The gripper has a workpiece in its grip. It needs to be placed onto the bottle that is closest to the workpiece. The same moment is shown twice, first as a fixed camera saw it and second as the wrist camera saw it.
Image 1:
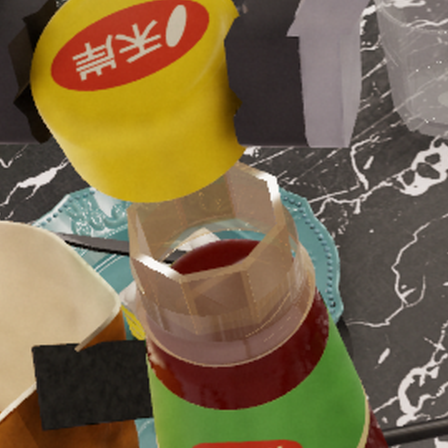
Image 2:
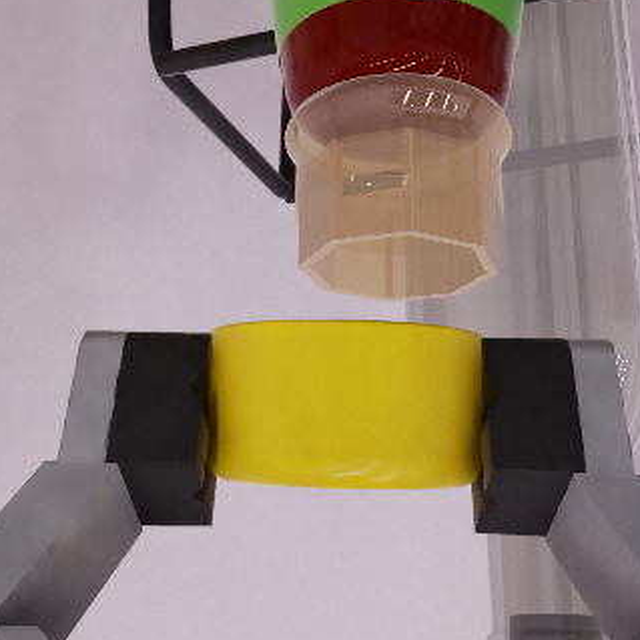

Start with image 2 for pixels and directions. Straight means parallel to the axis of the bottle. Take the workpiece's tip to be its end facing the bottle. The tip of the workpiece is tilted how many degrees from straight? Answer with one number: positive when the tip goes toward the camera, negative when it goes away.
+12°
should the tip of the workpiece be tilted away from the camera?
yes
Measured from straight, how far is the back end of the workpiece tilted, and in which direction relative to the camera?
12°, away from the camera
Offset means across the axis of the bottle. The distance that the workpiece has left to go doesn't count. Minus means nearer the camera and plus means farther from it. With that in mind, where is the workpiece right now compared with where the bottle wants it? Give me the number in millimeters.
-10.1 mm
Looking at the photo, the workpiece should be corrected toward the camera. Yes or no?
No
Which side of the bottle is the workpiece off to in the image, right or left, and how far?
Left, 6.3 mm
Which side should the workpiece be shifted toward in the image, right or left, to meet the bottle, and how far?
Right, 6.3 mm
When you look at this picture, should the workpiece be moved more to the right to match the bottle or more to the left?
right
